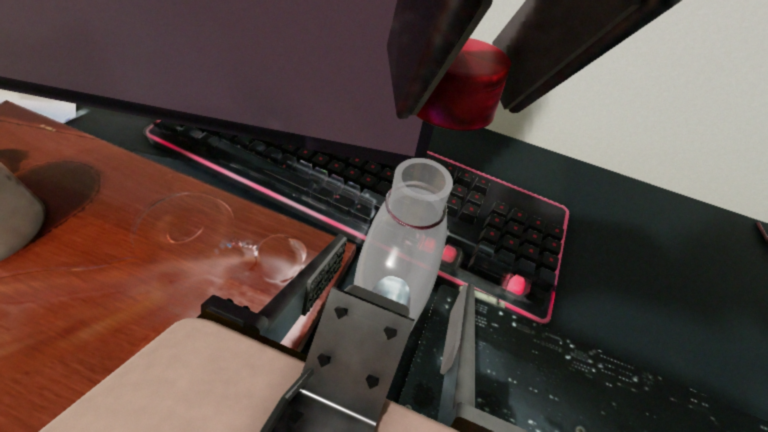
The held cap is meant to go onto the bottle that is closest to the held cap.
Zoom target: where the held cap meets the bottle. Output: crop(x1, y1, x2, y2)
crop(320, 50, 560, 290)
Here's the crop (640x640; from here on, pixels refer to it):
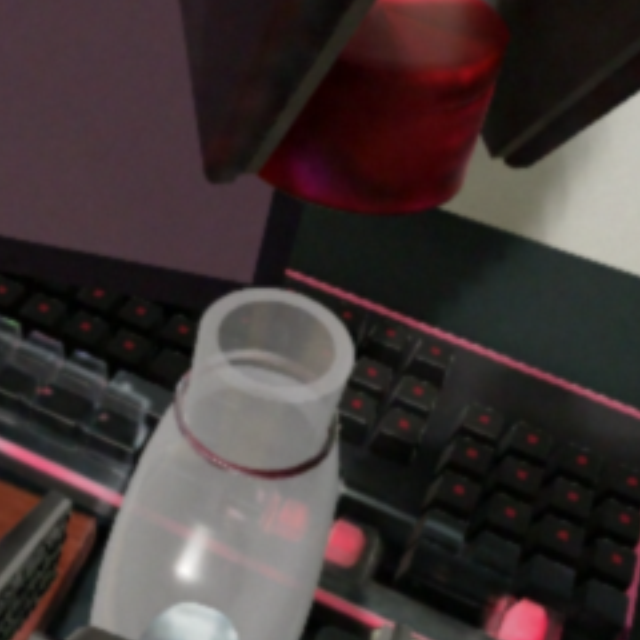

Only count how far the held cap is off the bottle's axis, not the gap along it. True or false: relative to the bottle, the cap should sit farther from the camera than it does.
False

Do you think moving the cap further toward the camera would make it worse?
No

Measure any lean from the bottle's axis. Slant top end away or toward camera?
toward

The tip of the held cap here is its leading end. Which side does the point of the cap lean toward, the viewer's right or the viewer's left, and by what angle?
The viewer's right, 4°

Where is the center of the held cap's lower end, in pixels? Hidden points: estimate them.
x=351, y=149

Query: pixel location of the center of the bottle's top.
x=276, y=342

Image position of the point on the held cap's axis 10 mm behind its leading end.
x=368, y=74

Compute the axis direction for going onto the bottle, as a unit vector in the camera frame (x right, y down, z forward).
[-0.11, 0.61, 0.78]

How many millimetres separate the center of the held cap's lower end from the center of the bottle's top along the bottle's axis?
34.8 mm

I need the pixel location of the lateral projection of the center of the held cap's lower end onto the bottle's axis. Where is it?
x=331, y=153

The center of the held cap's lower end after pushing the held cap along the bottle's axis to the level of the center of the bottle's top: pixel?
x=293, y=337
